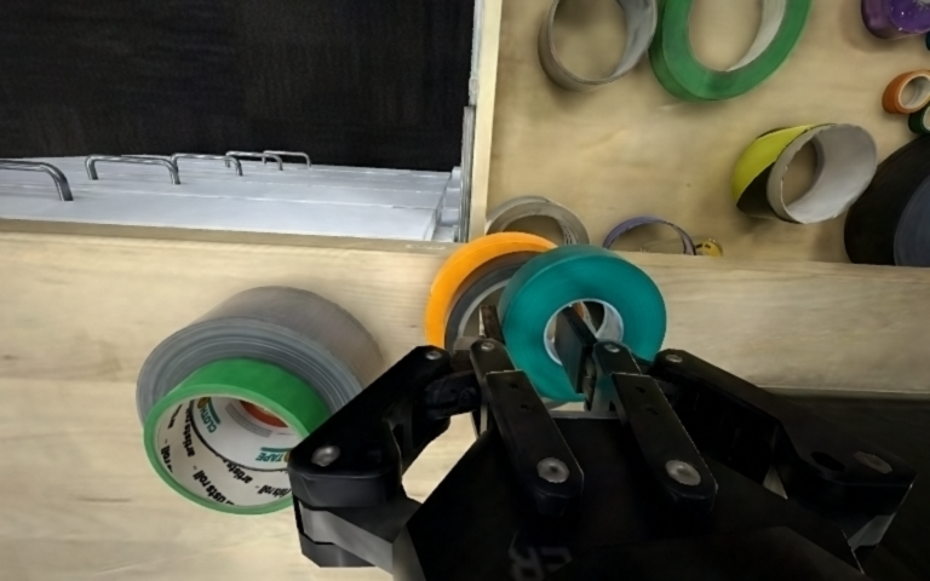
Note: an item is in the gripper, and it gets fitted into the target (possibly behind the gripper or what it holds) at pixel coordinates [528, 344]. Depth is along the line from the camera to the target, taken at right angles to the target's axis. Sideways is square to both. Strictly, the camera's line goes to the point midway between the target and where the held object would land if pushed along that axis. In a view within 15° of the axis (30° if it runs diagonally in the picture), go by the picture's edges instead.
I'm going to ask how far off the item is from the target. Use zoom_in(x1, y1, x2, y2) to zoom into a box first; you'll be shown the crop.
zoom_in(420, 140, 750, 470)
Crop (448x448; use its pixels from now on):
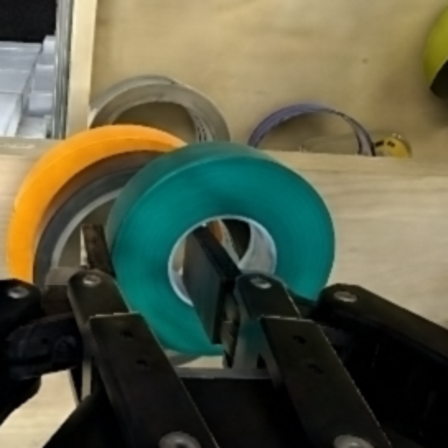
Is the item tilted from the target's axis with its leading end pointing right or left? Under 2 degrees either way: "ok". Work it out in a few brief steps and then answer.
Leading end at (205, 239)
10 mm back along its center line: (213, 251)
If it were straight, that would be at (213, 251)
The difference has a component of 0.3 px right
At about 3.0 px/mm, that's 0.3 / 3.0 = 0.1 mm
Its tail end leans asin(0.1 / 10) = 1° that way, so its leading end points left
So: ok
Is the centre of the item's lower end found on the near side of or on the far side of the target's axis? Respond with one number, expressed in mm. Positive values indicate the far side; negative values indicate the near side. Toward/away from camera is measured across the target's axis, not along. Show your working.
Leading end at (205, 239), target at (147, 277)
Gap along the axis ≈ 15.9 mm
Pushed straight in, it lands at (194, 221)
Its miss has a component of 33.0 px to the near side
Scale that way ≈ 2.23 px/mm
Offset = 33.0 / 2.23 = 14.8 mm
So: -14.8
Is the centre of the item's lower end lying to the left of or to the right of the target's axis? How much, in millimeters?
Right, 25.8 mm
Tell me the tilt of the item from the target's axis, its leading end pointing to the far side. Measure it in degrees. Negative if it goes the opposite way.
0
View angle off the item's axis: 30 degrees
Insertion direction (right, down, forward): [-0.01, -0.36, 0.93]
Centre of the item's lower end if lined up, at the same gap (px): (154, 298)
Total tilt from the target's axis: 1 degree
